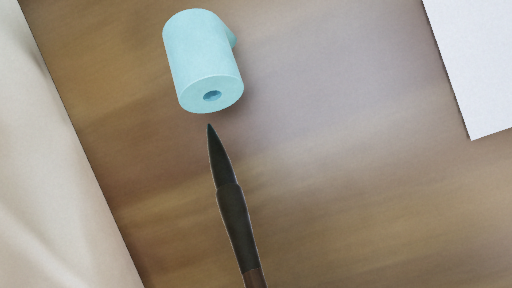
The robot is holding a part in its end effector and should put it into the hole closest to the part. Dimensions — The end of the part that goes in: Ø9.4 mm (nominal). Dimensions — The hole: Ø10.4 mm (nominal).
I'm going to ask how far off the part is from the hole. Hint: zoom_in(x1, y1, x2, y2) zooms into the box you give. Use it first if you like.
zoom_in(150, 70, 290, 210)
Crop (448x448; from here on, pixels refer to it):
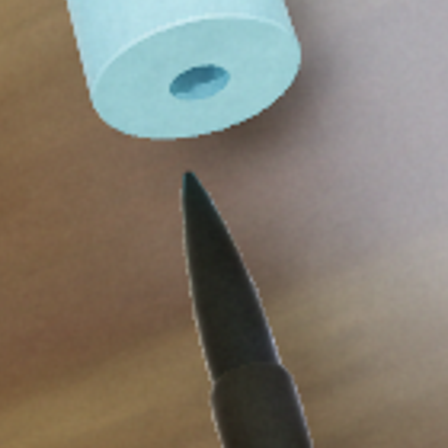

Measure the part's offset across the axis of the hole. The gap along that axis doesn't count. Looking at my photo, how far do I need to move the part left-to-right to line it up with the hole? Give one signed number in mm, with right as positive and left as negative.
+5.9 mm

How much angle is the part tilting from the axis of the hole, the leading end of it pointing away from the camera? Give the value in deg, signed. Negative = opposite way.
13

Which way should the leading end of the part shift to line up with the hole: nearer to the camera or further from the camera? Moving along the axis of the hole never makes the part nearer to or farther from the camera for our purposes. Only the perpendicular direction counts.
Further

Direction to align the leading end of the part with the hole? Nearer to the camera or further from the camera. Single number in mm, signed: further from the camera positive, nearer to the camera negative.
4.2
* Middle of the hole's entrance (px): (199, 83)
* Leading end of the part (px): (187, 172)
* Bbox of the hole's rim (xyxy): [169, 65, 229, 100]
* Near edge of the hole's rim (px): (195, 66)
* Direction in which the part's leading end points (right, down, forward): [-0.31, -0.78, 0.54]
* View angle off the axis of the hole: 59°
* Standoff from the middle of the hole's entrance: 17.6 mm
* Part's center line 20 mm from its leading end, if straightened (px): (220, 288)
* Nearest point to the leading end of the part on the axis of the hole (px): (226, 173)
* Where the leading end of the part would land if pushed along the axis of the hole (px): (161, 79)
